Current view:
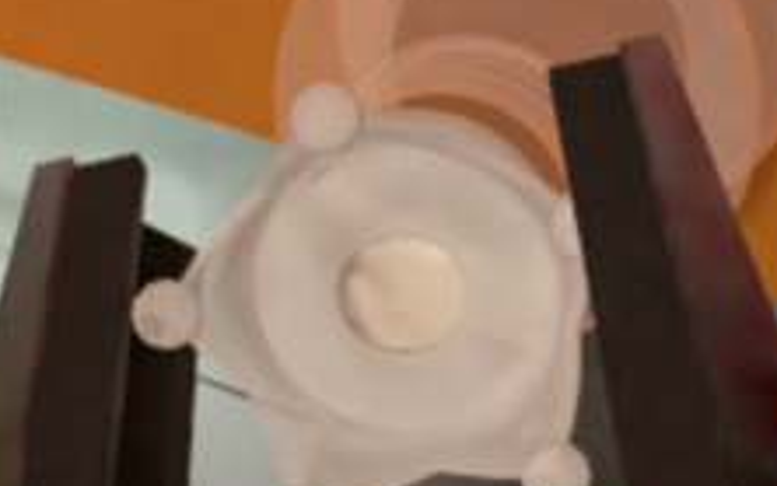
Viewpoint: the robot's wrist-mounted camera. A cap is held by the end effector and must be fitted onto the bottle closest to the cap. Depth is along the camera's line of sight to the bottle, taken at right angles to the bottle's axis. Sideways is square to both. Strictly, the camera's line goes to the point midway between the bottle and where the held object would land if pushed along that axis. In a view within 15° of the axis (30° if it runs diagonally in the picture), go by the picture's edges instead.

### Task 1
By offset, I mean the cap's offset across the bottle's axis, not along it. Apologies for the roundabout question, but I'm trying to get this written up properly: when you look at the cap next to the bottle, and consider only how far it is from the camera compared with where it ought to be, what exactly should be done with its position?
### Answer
Move it closer to the camera
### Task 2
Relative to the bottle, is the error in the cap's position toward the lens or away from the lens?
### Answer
Away from the lens
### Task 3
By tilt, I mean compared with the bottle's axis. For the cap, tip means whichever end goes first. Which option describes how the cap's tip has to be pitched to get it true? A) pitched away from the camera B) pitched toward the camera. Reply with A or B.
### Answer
B
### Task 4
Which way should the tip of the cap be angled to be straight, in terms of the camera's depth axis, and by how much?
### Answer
Toward the camera, 14°
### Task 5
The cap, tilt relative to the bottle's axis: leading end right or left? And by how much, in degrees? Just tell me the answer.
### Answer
Left, 4 degrees
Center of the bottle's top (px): [446, 214]
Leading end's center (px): [413, 257]
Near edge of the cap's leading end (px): [489, 129]
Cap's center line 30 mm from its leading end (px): [384, 341]
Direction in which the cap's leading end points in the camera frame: [0.13, -0.29, 0.95]
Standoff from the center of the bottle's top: 6.1 mm
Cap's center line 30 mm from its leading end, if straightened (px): [336, 381]
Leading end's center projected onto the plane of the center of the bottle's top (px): [426, 237]
